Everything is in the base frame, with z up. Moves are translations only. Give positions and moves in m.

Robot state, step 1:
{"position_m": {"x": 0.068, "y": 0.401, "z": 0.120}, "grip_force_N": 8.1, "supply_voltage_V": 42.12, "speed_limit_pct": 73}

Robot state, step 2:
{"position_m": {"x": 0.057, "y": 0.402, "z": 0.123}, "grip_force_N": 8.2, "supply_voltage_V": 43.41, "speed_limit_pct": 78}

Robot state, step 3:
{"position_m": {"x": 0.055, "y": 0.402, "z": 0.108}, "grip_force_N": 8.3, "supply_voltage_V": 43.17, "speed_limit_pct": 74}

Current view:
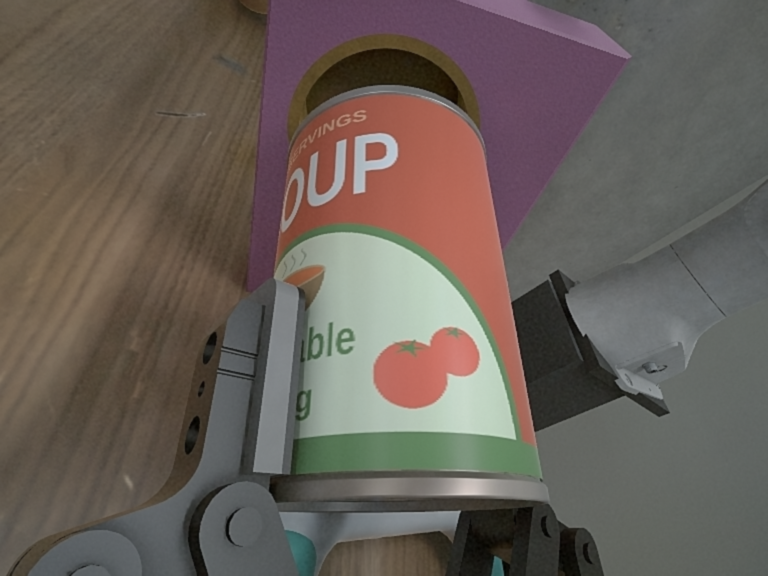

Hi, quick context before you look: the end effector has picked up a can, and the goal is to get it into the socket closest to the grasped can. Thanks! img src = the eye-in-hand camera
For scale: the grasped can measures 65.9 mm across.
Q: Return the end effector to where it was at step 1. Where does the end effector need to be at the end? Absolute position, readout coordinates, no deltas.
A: {"x": 0.068, "y": 0.401, "z": 0.120}
